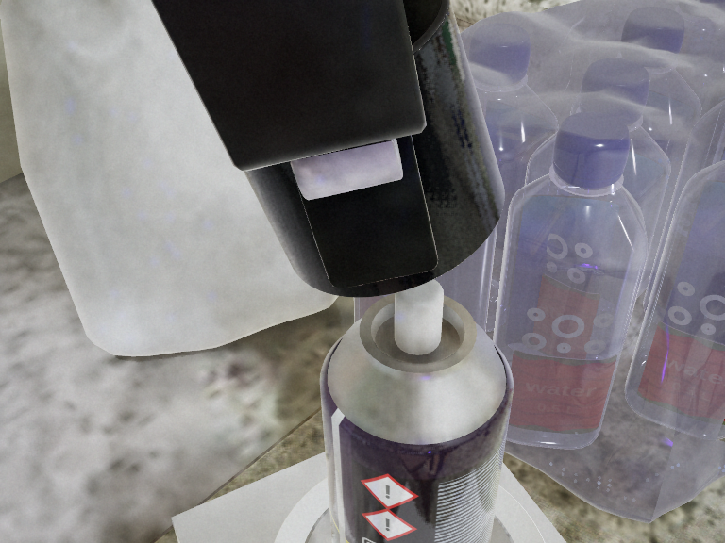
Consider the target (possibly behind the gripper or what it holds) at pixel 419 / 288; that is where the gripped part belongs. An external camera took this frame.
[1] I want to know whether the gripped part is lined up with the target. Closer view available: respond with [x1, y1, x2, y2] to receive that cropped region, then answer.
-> [250, 100, 580, 430]
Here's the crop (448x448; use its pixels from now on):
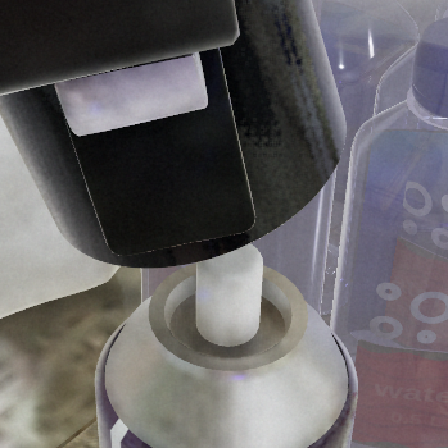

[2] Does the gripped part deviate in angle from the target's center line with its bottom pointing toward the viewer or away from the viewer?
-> Away

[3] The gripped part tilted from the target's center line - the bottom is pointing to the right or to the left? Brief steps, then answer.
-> Bottom at [194, 158]
10 mm back along its center line: [176, 112]
If it were straight, that would be at [194, 109]
The difference has a component of 18.4 px to the left
At about 6.1 px/mm, that's 18.4 / 6.1 = 3.0 mm
Its tail end leans asin(3.0 / 10) = 17° that way, so its bottom points to the right
Answer: Right

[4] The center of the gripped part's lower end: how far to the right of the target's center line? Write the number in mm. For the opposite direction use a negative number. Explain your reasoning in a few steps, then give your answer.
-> Bottom at [194, 158], target at [229, 256]
Gap along the axis ≈ 20.2 mm
Pushed straight on, it lands at [193, 247]
Its miss has a component of 36.3 px to the left
Scale that way ≈ 5.55 px/mm
Offset = 36.3 / 5.55 = 6.5 mm
Answer: -6.5

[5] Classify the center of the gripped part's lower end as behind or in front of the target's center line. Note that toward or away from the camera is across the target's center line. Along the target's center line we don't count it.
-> Behind
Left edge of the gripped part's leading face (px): [52, 190]
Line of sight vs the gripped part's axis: 54°
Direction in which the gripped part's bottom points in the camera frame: [0.32, 0.71, 0.63]
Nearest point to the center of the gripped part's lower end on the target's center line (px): [233, 166]
